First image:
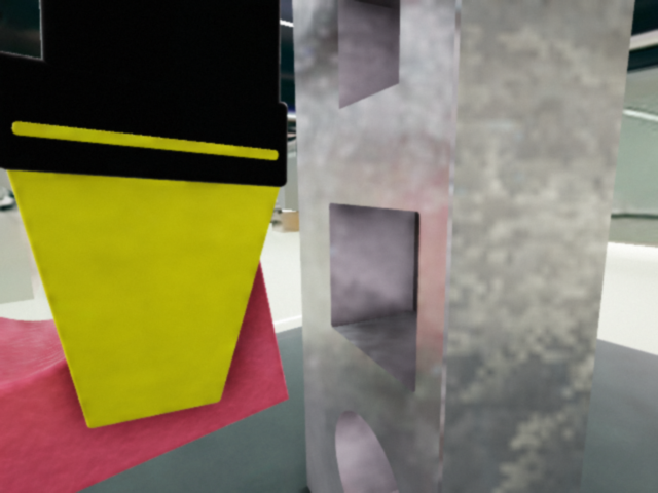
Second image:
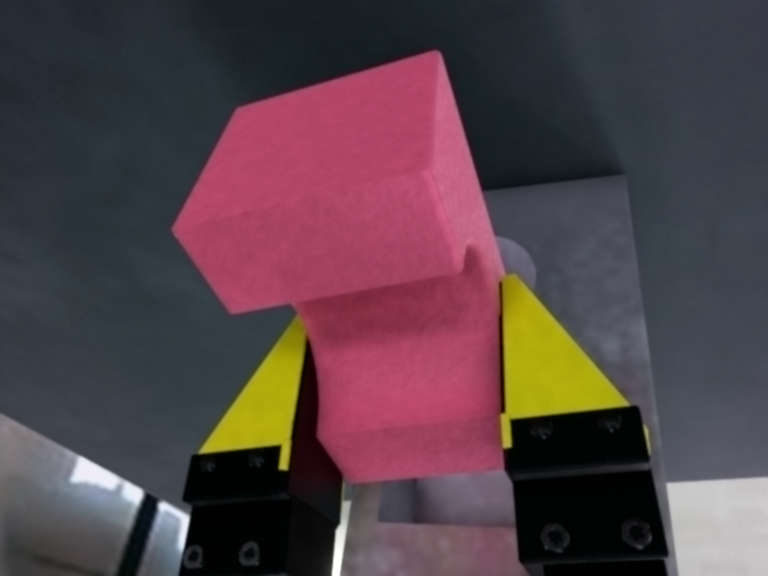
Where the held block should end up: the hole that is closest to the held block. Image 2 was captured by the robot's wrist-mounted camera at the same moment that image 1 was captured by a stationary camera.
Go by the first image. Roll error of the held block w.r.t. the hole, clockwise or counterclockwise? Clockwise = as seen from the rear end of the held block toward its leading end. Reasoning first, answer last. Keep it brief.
Across its leading end, its midline runs from (224, 207) to (258, 362)
Matched to the hole, that would run from (226, 207) to (256, 360)
So it's rolled about 5° counterclockwise
Answer: Counterclockwise
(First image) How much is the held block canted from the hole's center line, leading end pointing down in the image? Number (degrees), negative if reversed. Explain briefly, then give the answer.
Leading end at (242, 287)
30 mm back along its center line: (96, 328)
If it were straight, that would be at (93, 307)
The difference has a component of 21.3 px down in the image
At about 4.98 px/mm, that's 21.3 / 4.98 = 4.3 mm
Its rear end leans asin(4.3 / 30) = 8° that way, so its leading end points up in the image
Answer: -8
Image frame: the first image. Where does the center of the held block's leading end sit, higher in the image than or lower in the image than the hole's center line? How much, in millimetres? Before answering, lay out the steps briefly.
Leading end at (242, 287), hole at (364, 282)
Gap along the axis ≈ 32.9 mm
Pushed straight in, it lands at (363, 272)
Its miss has a component of 10.6 px up in the image
Scale that way ≈ 3.68 px/mm
Offset = 10.6 / 3.68 = 2.9 mm
Answer: Higher, 2.9 mm
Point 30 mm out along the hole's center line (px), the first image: (255, 298)
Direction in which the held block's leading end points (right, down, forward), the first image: [0.87, -0.22, 0.44]
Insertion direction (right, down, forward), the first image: [0.91, -0.09, 0.41]
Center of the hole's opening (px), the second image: (463, 451)
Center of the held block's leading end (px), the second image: (439, 404)
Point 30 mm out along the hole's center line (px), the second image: (439, 400)
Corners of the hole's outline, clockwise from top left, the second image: (395, 389), (544, 385), (546, 529), (376, 522)
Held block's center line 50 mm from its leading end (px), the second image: (368, 252)
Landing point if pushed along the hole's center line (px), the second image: (465, 461)
